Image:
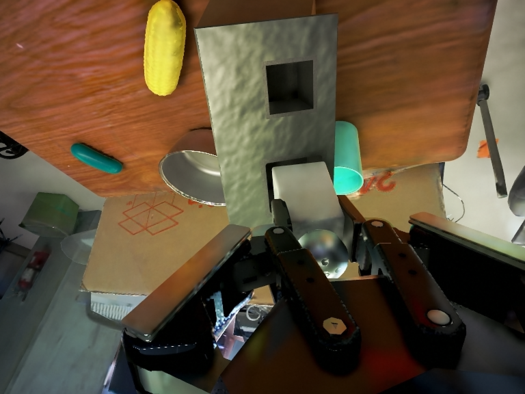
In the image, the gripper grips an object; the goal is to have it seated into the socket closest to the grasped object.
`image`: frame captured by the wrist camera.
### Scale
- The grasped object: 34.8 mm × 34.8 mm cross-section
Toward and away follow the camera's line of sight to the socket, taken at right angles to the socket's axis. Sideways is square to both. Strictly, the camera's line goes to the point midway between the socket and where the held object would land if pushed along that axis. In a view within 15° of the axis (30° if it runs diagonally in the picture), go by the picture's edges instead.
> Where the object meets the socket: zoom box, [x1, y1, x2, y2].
[200, 90, 420, 310]
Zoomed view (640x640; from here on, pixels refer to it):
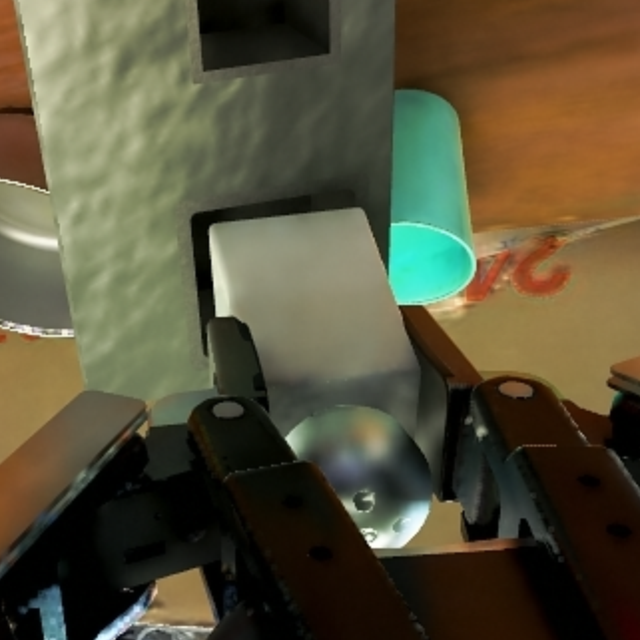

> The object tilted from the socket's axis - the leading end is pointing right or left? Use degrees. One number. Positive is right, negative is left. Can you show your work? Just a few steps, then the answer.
Leading end at [287, 281]
50 mm back along its center line: [331, 418]
If it were straight, that would be at [363, 402]
The difference has a component of 36.5 px left
At about 5.49 px/mm, that's 36.5 / 5.49 = 6.6 mm
Its tail end leans asin(6.6 / 50) = 8° that way, so its leading end points right
Answer: 8

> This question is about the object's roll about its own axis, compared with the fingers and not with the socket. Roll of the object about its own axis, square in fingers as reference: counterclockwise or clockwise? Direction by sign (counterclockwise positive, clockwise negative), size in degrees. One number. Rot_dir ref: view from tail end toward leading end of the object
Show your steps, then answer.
Across its leading end, its midline runs from [213, 289] to [362, 272]
Square in the fingers, that would run from [213, 285] to [362, 276]
So it's rolled about 3° counterclockwise
Answer: 3

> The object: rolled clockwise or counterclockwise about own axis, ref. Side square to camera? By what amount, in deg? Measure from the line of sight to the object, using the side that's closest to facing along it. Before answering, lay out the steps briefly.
Across its leading end, its midline runs from [213, 289] to [362, 272]
Square to the camera, that would run from [216, 303] to [360, 258]
So it's rolled about 13° clockwise
Answer: 13 deg clockwise

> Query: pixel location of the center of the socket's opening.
[276, 276]

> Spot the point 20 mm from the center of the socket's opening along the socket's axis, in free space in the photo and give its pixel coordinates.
[301, 316]

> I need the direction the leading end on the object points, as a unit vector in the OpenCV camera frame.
[-0.05, -0.53, 0.84]

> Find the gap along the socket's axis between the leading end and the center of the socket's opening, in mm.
3.2

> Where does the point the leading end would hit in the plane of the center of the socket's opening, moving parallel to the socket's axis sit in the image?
[284, 275]

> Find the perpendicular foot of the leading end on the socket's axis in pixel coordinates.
[280, 282]
